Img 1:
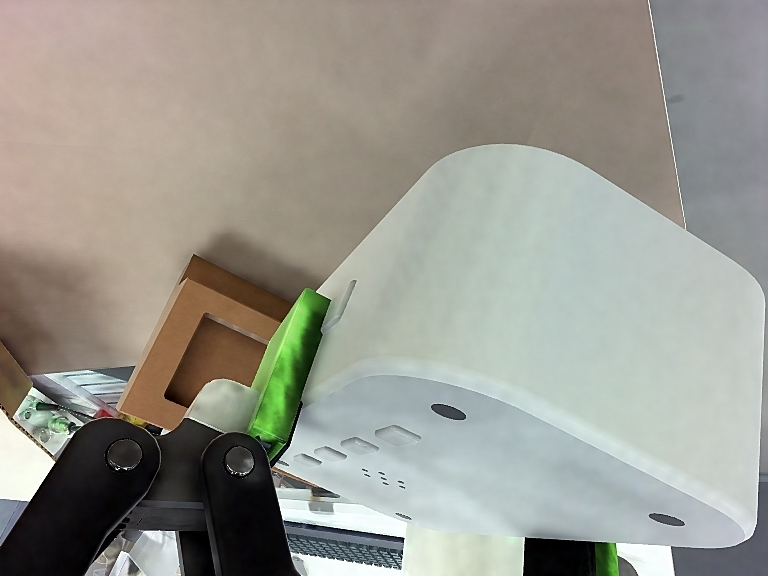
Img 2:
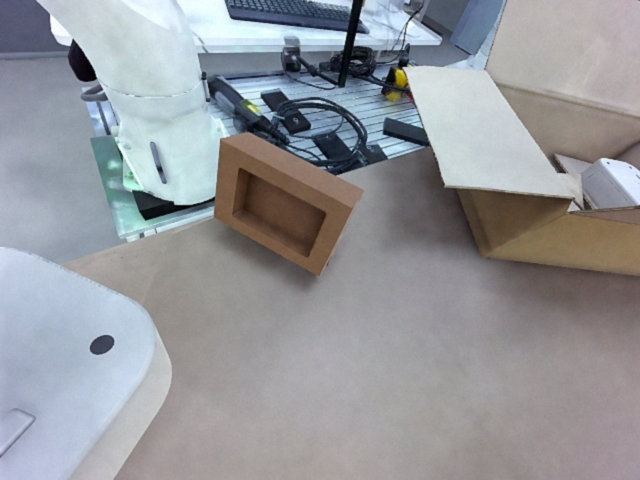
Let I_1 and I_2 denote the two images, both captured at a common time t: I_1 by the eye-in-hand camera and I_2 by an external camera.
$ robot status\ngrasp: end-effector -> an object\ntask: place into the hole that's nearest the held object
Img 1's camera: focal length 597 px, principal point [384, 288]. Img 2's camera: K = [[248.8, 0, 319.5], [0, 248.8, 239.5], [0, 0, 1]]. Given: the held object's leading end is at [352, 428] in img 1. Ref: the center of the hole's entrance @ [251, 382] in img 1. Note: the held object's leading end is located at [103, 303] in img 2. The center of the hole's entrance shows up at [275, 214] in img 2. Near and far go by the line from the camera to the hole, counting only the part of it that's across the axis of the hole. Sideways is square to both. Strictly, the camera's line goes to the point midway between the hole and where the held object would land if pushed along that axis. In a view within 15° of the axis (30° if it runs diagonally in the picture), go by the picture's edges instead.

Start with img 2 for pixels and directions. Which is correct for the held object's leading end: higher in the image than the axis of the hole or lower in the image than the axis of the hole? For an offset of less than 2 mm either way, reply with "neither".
Higher

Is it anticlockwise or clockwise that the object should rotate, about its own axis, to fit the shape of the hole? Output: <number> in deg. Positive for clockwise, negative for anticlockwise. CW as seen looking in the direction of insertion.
-2.8

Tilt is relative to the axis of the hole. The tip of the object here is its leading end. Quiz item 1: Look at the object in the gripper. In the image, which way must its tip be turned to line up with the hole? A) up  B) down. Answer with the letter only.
B
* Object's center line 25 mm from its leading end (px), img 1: [379, 419]
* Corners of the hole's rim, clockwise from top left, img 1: [204, 311], [330, 369], [296, 451], [162, 397]
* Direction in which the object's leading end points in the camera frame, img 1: [-0.39, 0.32, 0.86]
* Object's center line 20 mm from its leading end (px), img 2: [50, 352]
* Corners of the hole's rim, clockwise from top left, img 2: [238, 166], [327, 212], [307, 258], [231, 216]
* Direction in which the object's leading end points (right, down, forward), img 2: [0.30, -0.66, 0.69]
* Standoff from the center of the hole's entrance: 119.7 mm
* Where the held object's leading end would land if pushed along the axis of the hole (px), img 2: [266, 197]
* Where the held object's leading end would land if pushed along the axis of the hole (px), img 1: [262, 409]

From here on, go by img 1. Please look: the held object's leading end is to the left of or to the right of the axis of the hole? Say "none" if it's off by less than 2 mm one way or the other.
Right

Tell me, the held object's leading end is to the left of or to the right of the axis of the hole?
Right

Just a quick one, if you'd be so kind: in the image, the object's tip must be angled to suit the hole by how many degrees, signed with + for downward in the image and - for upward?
-11.7°

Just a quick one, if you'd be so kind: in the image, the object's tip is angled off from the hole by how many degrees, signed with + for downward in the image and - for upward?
+11.7°
